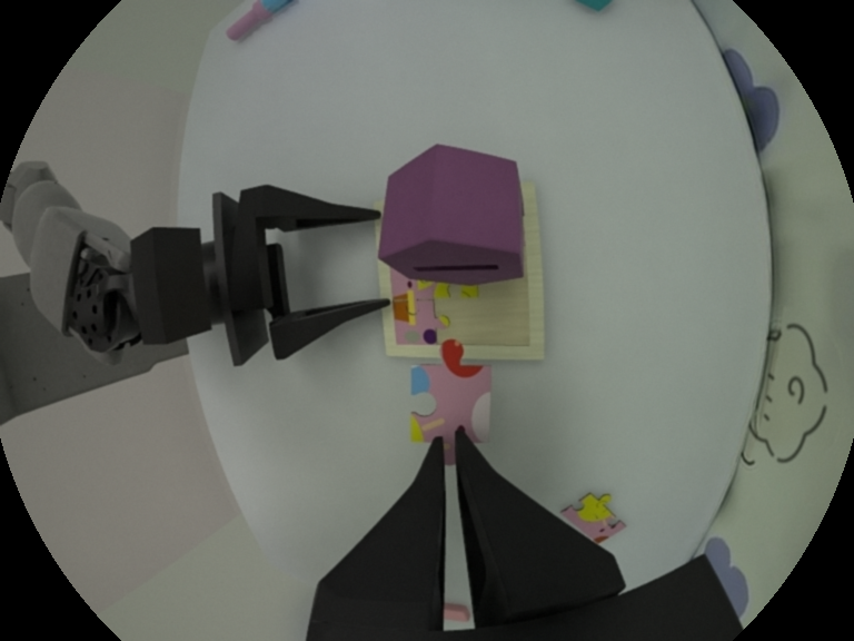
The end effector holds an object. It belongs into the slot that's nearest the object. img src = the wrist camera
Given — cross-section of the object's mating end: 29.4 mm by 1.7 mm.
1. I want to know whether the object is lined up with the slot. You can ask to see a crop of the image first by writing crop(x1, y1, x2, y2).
crop(270, 200, 550, 480)
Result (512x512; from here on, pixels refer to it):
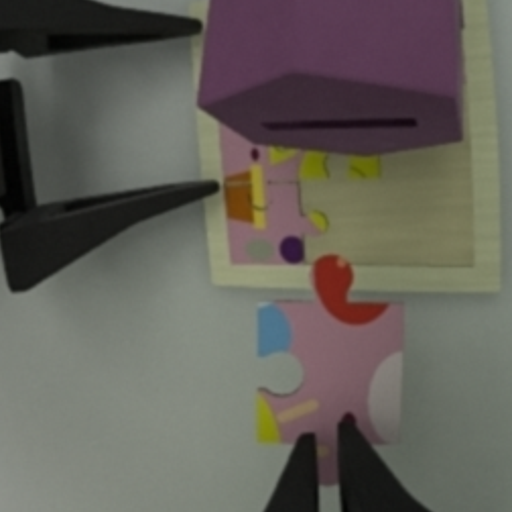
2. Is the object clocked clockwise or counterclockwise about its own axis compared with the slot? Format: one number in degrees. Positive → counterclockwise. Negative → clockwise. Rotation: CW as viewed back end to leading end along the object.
-18
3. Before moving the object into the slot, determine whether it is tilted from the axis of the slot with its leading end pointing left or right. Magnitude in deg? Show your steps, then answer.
Leading end at (331, 254)
30 mm back along its center line: (330, 401)
If it were straight, that would be at (321, 402)
The difference has a component of 9.7 px right
At about 4.95 px/mm, that's 9.7 / 4.95 = 2.0 mm
Its back end leans asin(2.0 / 30) = 4° that way, so its leading end points left
Final answer: 4° left
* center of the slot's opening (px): (337, 124)
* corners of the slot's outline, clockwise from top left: (259, 122), (415, 118), (418, 127), (269, 130)
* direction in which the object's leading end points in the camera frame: [0.00, -1.00, 0.07]
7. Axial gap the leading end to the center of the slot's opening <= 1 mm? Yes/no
no
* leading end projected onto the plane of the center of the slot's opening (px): (338, 119)
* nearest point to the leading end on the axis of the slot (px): (330, 254)
